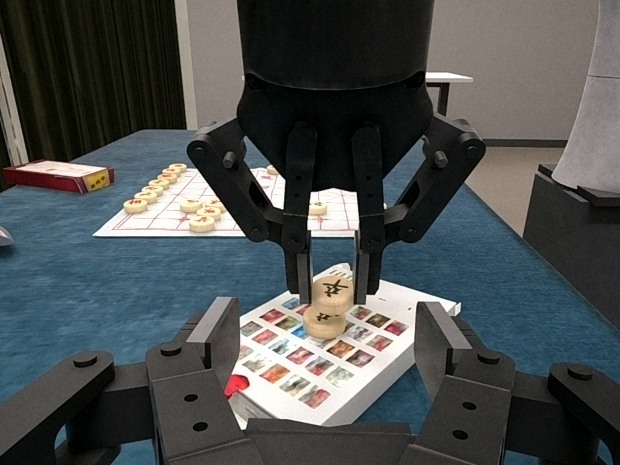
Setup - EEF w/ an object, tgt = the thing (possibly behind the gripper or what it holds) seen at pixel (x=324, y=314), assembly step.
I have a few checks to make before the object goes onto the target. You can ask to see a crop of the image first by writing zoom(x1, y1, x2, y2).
zoom(270, 250, 380, 360)
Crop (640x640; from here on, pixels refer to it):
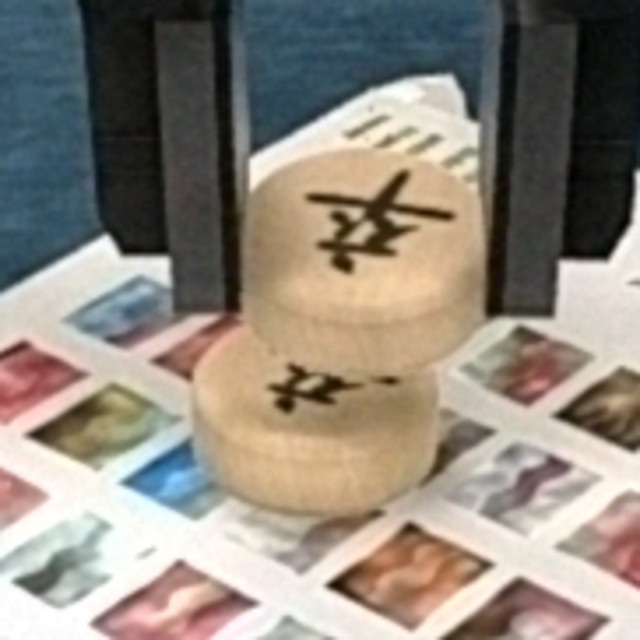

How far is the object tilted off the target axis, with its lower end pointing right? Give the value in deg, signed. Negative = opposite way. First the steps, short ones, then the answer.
Lower end at (363, 297)
10 mm back along its center line: (363, 219)
If it were straight, that would be at (365, 209)
The difference has a component of 1.9 px left
At about 10.26 px/mm, that's 1.9 / 10.26 = 0.2 mm
Its top leans asin(0.2 / 10) = 1° that way, so its lower end points right
Final answer: 1

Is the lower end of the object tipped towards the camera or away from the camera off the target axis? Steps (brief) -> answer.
If it were straight, the object would be seen about 59° from end-on
It's seen about 49° from end-on
Its top leans 59 - 49 = 10° towards the camera, so its lower end points away from the camera
Final answer: Away

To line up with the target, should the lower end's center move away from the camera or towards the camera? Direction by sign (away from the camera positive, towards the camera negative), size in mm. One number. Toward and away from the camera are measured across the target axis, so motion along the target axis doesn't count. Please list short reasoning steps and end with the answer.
Lower end at (363, 297), target at (315, 371)
Gap along the axis ≈ 11.4 mm
Pushed straight on, it lands at (360, 395)
Its miss has a component of 22.1 px towards the camera
Scale that way ≈ 5.42 px/mm
Offset = 22.1 / 5.42 = 4.1 mm
Final answer: 4.1
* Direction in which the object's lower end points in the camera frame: [0.02, 0.84, 0.54]
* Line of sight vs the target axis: 57 degrees
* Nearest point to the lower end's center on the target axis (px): (317, 275)
